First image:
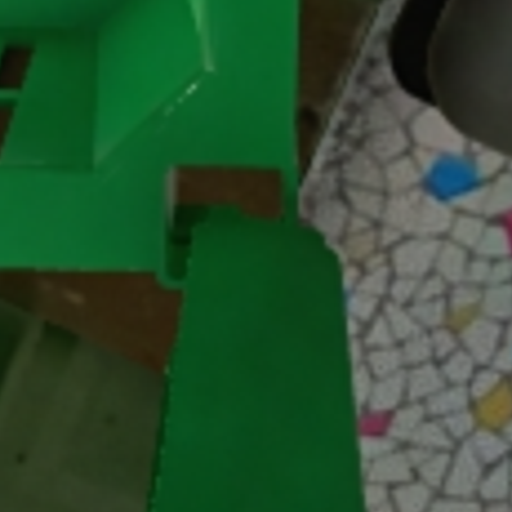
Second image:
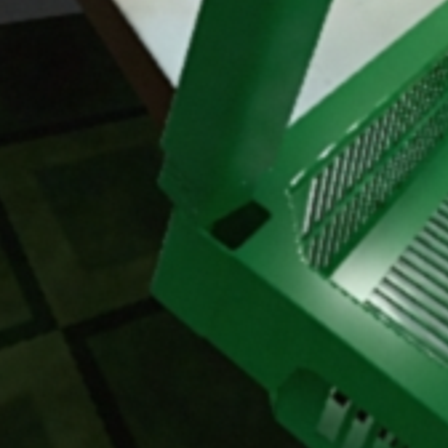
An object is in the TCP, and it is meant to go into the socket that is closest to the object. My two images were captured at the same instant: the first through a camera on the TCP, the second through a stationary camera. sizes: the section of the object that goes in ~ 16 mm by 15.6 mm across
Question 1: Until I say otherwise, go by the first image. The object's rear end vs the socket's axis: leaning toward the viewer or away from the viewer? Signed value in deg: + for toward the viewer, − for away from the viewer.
0.4
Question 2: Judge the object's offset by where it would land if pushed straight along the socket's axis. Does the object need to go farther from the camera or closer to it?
Closer to the camera, by 5.1 mm.
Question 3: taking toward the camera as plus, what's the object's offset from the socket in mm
-5.1 mm
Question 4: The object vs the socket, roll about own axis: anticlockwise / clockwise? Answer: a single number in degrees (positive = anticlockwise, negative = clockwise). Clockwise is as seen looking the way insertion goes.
-9.8
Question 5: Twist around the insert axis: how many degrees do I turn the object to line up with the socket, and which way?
9.8°, counterclockwise
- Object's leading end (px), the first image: (257, 274)
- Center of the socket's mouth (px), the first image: (226, 224)
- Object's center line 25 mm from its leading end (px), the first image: (254, 347)
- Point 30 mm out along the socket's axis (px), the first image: (219, 307)
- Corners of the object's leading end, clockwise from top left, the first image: (209, 208), (327, 230), (303, 338), (188, 317)
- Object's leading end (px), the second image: (202, 192)
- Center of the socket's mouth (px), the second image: (226, 212)
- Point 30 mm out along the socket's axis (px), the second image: (259, 109)
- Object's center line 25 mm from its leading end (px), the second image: (230, 105)
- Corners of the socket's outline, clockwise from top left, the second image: (177, 209), (219, 175), (273, 215), (233, 253)
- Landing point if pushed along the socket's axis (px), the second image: (197, 208)
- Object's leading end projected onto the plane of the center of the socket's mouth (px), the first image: (257, 261)
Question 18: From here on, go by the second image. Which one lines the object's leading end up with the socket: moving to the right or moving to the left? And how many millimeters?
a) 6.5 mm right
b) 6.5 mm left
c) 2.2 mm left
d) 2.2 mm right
a
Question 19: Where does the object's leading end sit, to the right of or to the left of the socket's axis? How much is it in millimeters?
Left, 6.5 mm
